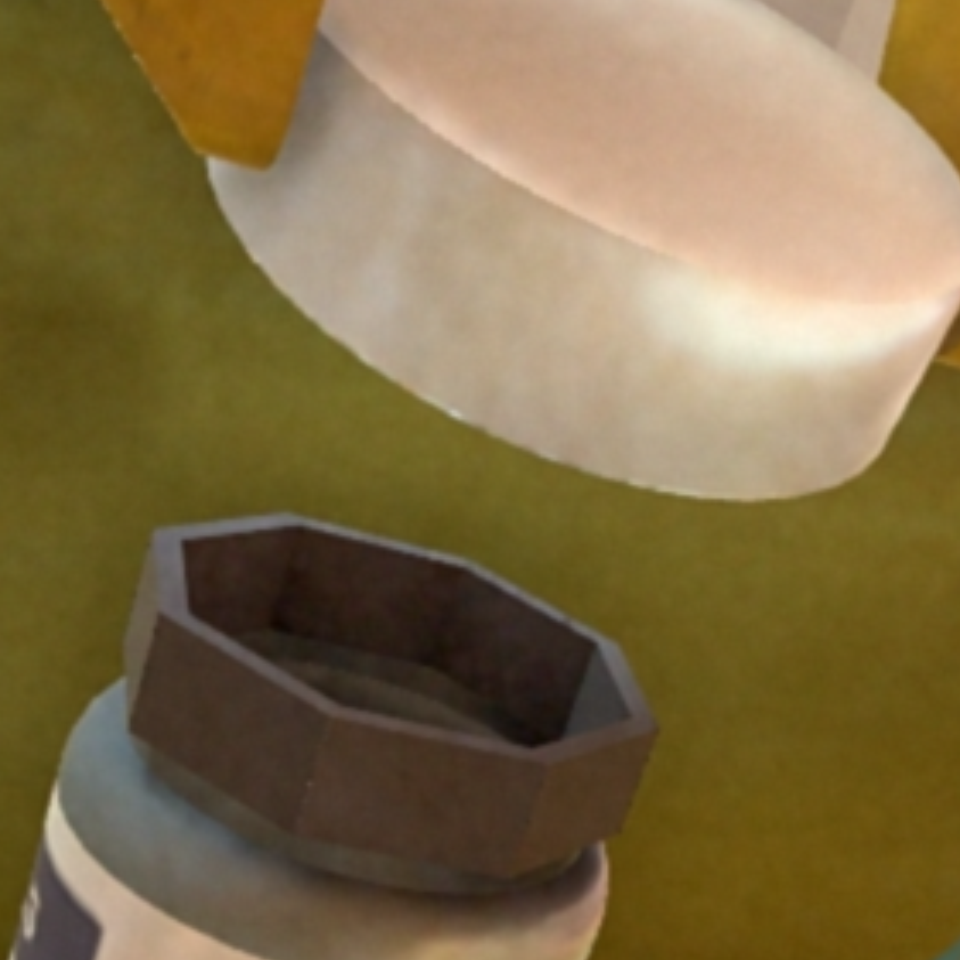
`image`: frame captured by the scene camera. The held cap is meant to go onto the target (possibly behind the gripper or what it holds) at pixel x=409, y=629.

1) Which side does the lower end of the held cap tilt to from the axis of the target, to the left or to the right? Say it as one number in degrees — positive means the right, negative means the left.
-4
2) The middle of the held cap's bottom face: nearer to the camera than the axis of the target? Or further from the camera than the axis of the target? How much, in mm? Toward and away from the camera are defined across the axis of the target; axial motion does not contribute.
Nearer, 5.4 mm
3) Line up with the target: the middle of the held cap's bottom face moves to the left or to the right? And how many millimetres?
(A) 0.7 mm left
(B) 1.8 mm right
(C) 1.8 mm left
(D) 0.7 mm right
C
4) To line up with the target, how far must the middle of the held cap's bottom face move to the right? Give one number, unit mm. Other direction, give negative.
-1.8
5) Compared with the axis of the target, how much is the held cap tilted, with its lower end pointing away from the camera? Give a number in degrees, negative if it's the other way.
14
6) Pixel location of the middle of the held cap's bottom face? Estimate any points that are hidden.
(563, 280)
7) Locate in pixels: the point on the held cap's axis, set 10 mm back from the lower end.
(646, 83)
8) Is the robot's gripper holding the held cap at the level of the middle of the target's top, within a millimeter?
No
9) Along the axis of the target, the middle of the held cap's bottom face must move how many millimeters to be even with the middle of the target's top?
20.8 mm
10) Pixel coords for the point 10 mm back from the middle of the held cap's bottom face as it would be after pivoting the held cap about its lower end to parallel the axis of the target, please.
(634, 65)
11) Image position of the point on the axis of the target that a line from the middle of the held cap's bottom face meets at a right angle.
(533, 244)
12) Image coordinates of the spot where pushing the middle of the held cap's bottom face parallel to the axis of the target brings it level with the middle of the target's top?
(431, 678)
